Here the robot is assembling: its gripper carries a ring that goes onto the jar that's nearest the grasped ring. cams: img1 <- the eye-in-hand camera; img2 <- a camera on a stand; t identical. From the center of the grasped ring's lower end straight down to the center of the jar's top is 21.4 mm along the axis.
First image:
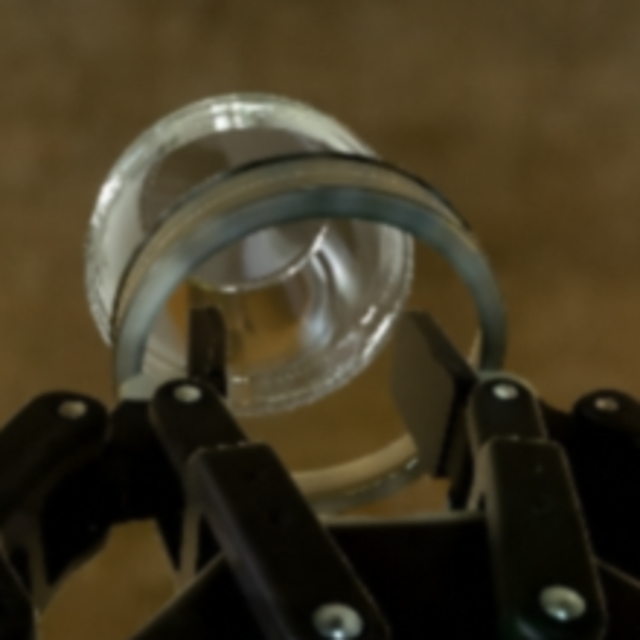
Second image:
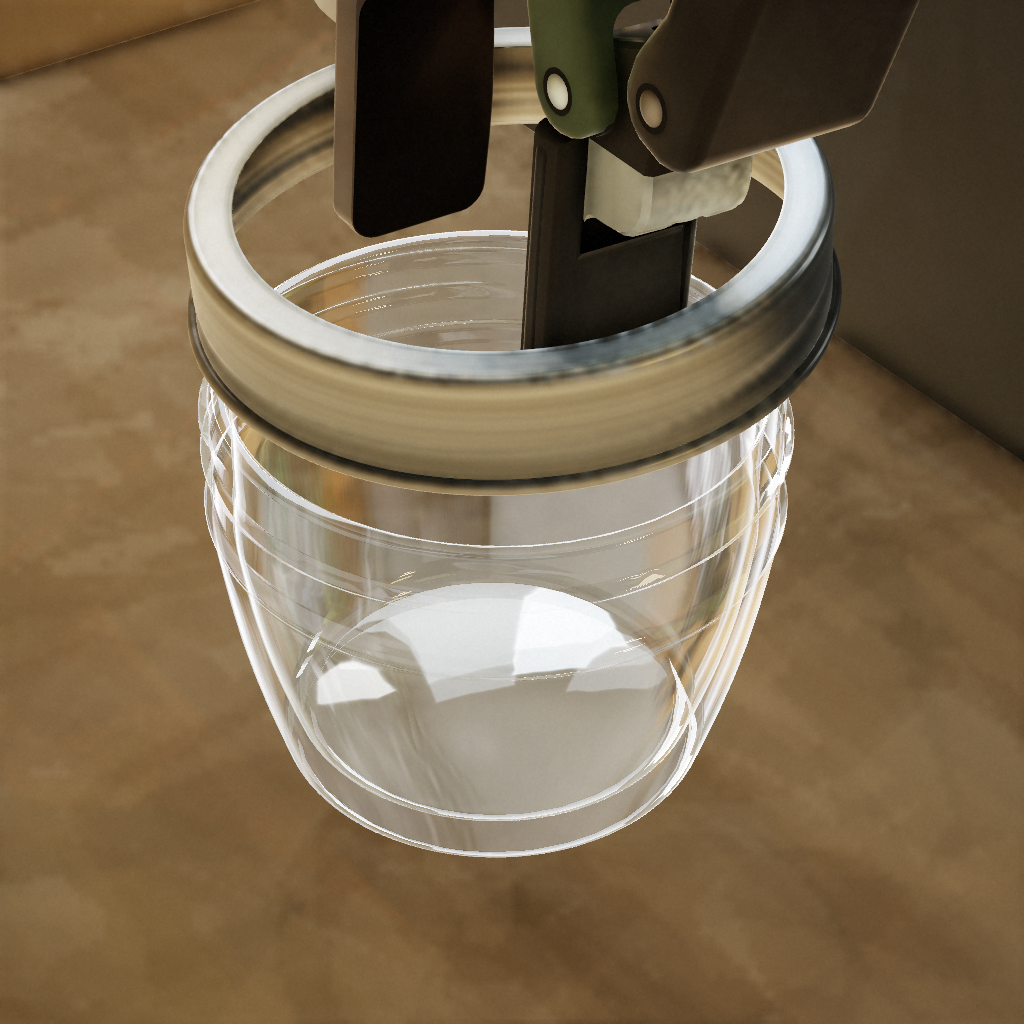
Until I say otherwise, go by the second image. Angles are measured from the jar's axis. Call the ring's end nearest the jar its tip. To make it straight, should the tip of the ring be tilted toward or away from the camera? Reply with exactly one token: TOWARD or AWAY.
TOWARD

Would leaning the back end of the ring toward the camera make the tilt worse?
Yes

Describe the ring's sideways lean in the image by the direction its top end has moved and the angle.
Left, 4°

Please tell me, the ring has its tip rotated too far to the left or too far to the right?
Too far to the right.

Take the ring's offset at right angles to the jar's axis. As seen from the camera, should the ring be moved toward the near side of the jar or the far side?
far
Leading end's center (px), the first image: (305,334)
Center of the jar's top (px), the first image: (254,278)
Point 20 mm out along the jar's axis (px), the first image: (262,314)
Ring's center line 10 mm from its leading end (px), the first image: (311,359)
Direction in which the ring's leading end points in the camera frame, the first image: [0.04, -0.42, 0.91]
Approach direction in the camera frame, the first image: [0.04, -0.35, 0.94]
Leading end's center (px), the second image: (513,292)
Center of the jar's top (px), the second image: (497,378)
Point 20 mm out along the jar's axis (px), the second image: (498,259)
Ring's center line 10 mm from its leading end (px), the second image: (509,231)
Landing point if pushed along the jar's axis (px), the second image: (511,422)
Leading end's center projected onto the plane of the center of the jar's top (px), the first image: (292,294)

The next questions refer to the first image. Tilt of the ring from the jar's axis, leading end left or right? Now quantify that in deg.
1° right
